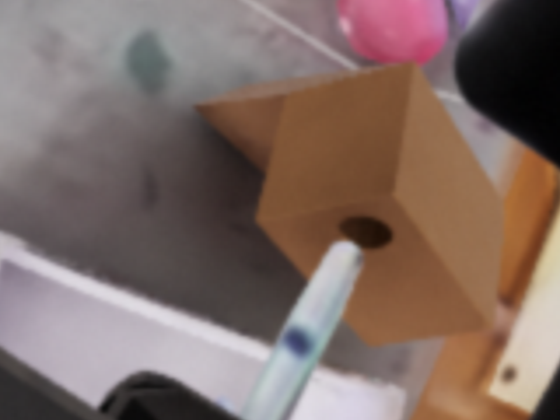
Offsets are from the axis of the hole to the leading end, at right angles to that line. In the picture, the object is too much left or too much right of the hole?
Too much left

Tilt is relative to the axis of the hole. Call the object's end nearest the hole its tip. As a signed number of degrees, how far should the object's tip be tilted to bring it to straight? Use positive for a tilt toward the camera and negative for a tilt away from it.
+2.8°

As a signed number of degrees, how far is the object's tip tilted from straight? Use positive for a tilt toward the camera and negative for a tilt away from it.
-2.8°

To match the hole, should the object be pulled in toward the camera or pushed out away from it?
Pushed out

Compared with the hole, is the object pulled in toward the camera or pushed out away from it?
Pulled in

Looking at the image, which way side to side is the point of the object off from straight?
Right

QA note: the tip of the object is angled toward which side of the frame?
Right
